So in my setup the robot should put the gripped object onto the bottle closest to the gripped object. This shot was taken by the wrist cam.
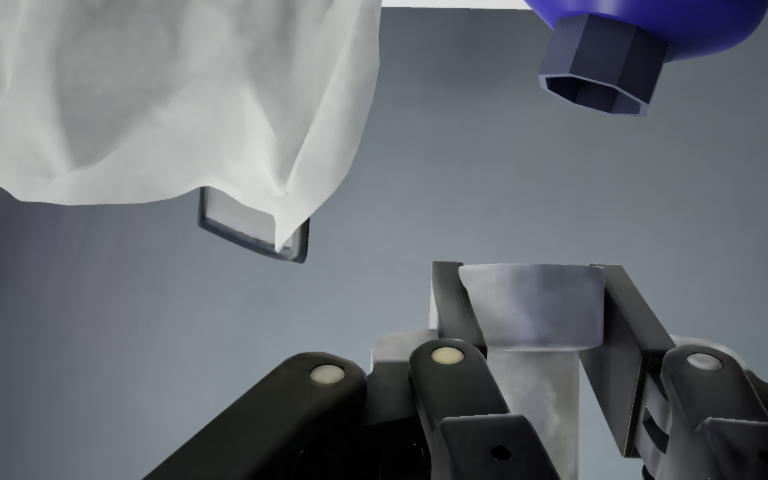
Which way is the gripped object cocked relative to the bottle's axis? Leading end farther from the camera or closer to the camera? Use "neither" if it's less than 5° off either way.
neither
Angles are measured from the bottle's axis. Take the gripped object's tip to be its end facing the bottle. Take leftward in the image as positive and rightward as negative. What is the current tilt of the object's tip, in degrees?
19°
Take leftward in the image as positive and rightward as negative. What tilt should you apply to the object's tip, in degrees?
-19°
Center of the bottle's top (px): (592, 96)
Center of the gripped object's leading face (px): (530, 267)
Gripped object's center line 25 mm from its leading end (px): (530, 394)
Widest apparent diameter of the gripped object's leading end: 147 px
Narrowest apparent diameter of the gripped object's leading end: 7 px
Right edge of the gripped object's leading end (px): (605, 267)
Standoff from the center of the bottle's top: 35.5 mm
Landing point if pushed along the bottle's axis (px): (589, 98)
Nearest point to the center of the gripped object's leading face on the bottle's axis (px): (532, 267)
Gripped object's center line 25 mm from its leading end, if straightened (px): (489, 386)
